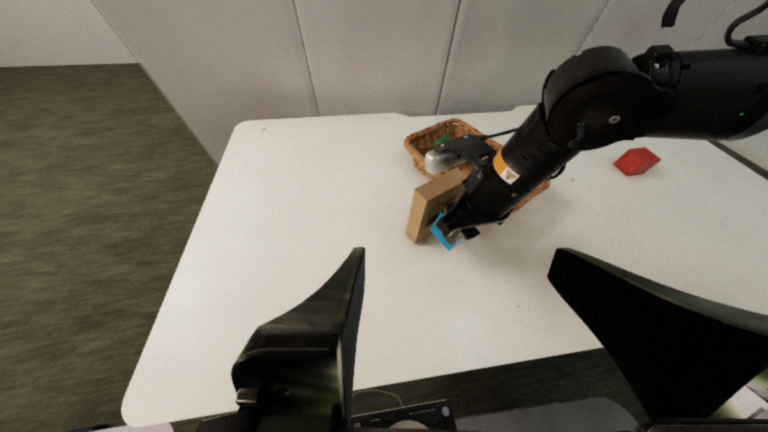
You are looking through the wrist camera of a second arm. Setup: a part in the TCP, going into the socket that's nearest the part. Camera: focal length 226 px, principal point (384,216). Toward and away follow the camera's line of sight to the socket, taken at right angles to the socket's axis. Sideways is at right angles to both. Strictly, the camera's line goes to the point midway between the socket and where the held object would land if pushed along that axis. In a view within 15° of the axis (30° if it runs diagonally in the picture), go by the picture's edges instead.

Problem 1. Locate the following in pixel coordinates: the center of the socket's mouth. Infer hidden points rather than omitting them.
(440,211)
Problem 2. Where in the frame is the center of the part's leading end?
(444,216)
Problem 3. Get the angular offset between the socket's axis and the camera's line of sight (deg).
70
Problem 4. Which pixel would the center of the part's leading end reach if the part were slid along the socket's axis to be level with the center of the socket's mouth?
(439,211)
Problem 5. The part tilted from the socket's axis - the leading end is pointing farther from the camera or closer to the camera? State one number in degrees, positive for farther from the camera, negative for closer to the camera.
-1
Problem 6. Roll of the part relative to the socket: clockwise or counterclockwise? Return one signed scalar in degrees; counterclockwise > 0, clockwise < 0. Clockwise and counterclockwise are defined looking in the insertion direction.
-13
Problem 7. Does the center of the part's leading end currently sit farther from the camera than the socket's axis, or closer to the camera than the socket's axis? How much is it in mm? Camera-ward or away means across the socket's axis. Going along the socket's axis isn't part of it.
Unclear from this view: probably between 17.0 mm closer and 6.0 mm farther. I'd look again from closer, or from another side.
